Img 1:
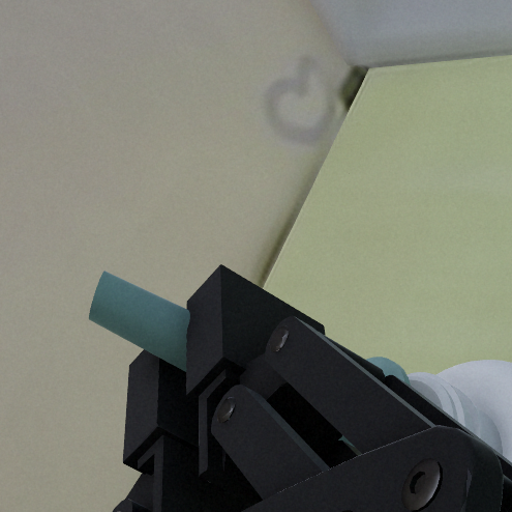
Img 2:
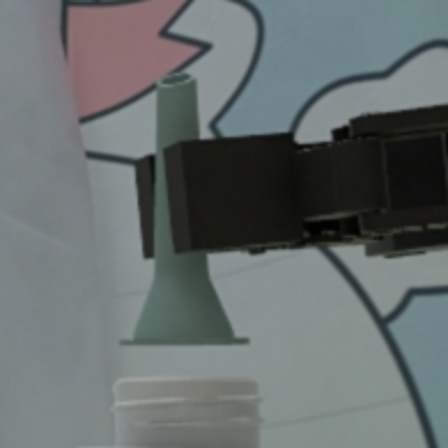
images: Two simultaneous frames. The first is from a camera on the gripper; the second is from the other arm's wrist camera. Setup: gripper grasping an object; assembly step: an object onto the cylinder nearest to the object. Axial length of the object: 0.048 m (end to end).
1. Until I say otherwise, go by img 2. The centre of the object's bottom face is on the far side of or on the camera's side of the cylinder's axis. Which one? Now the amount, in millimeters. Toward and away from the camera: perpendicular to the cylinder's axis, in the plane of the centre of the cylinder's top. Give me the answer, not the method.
0.2 mm to the camera's side
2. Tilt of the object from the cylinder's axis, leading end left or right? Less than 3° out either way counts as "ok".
ok
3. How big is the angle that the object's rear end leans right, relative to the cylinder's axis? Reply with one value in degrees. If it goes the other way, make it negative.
+0.8
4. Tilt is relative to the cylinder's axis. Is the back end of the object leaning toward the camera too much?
Yes
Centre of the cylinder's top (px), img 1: (389,444)
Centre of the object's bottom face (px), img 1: (361,427)
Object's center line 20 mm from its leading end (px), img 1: (254,374)
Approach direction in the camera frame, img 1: [0.72, 0.50, 0.49]
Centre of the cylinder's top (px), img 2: (185,378)
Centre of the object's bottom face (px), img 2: (183,344)
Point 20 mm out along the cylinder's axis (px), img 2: (180,264)
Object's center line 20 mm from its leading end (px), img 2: (180,229)
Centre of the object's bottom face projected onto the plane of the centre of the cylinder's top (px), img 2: (184,378)
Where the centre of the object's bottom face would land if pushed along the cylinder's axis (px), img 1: (388,443)
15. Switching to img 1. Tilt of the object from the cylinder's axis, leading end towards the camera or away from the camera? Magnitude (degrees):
3.9° towards
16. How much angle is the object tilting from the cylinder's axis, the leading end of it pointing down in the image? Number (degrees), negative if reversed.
-3.9
